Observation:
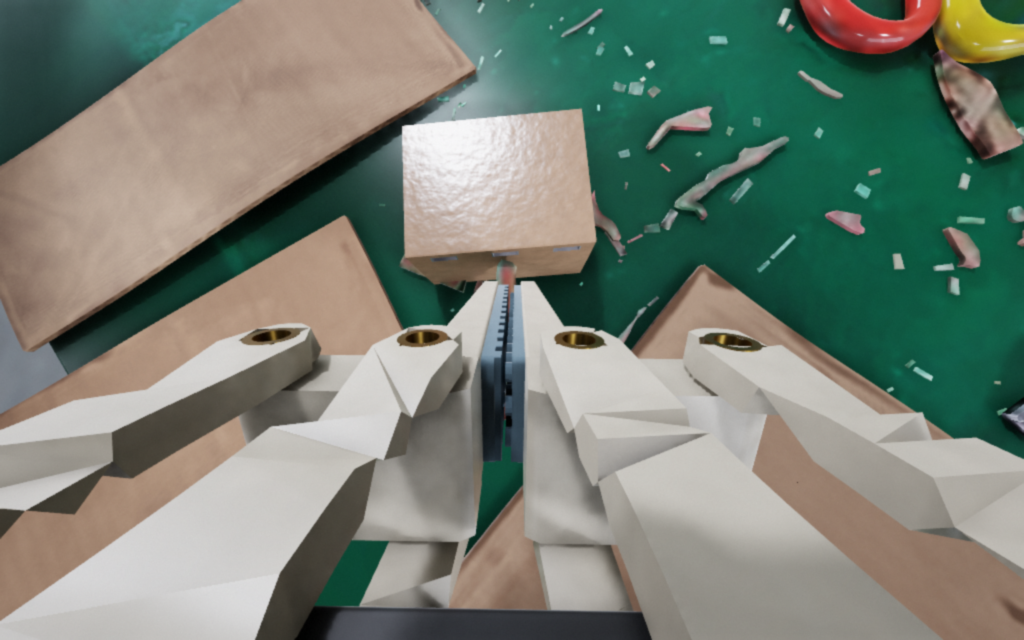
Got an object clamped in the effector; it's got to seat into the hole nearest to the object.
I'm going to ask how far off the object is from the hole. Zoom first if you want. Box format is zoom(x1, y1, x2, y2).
zoom(470, 210, 570, 310)
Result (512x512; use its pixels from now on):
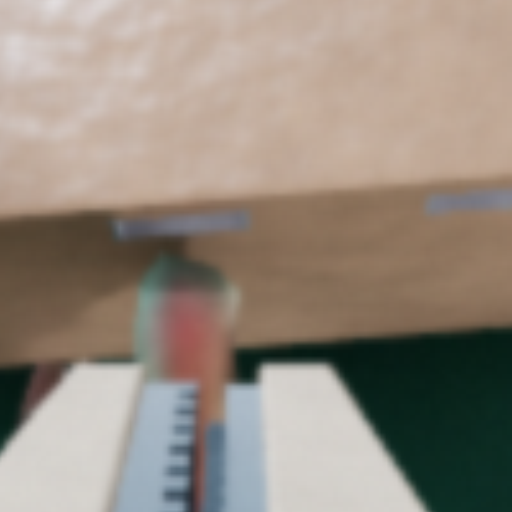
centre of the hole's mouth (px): [180, 225]
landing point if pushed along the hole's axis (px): [180, 236]
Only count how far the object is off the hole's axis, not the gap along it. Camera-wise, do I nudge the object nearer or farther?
nearer
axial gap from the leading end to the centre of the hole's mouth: 1.5 mm
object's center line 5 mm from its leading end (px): [185, 329]
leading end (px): [182, 257]
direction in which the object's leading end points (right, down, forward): [-0.05, -0.97, 0.24]
